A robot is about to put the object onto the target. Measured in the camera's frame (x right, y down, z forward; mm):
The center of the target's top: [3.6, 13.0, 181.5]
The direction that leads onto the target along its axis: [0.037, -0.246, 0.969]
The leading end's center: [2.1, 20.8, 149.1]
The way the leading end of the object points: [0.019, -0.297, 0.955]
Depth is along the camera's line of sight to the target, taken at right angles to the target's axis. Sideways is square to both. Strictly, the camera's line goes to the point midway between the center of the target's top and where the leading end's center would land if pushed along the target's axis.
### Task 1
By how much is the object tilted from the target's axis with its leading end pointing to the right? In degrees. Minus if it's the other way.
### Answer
-1.1
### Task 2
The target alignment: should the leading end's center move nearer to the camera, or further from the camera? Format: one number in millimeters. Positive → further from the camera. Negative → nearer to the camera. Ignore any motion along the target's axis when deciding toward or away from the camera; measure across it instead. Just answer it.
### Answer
0
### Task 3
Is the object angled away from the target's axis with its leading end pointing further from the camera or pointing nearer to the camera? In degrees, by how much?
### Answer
nearer, 3.0°
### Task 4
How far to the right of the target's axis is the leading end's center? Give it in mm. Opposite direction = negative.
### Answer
0
